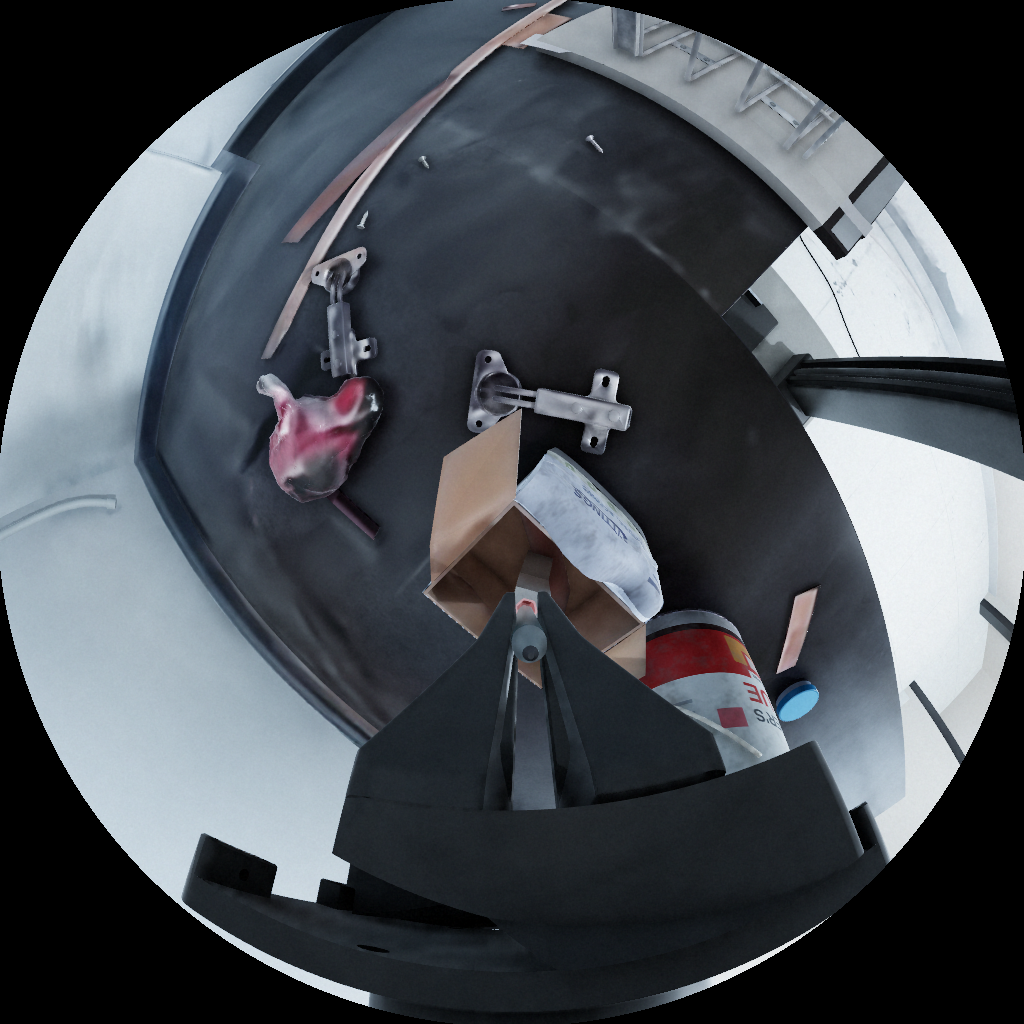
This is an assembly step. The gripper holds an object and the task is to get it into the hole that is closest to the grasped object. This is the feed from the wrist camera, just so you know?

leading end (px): [525, 612]
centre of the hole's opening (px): [526, 609]
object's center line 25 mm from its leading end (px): [525, 615]
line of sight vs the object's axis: 4 degrees
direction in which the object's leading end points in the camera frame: [0.03, 0.22, 0.98]
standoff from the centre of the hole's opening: 15 mm
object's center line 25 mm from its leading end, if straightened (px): [523, 626]
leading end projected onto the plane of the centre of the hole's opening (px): [526, 605]

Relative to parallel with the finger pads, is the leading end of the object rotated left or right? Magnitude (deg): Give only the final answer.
0 degrees

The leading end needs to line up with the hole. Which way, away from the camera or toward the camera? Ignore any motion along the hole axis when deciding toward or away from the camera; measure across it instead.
away

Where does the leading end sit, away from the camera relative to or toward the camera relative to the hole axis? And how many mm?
2 mm toward

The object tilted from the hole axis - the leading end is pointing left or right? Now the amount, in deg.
1 degree left

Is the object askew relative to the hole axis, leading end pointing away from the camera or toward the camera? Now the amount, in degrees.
13 degrees away
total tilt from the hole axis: 13 degrees
